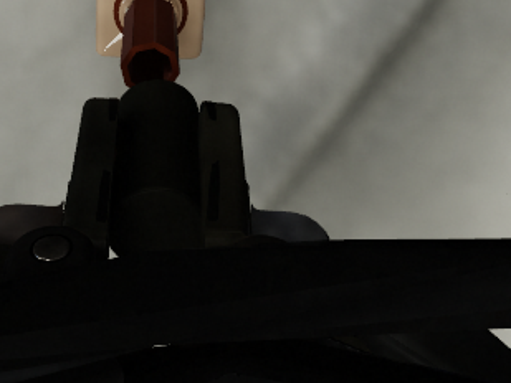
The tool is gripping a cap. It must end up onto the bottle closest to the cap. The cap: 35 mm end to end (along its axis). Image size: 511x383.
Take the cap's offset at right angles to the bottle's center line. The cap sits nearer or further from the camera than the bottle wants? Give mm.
Further, 5 mm.
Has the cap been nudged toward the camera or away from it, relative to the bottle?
Away from it
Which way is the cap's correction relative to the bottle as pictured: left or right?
Left
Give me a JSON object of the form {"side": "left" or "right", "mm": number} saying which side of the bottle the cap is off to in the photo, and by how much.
{"side": "right", "mm": 2}
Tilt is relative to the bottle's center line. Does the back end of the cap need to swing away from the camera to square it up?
No
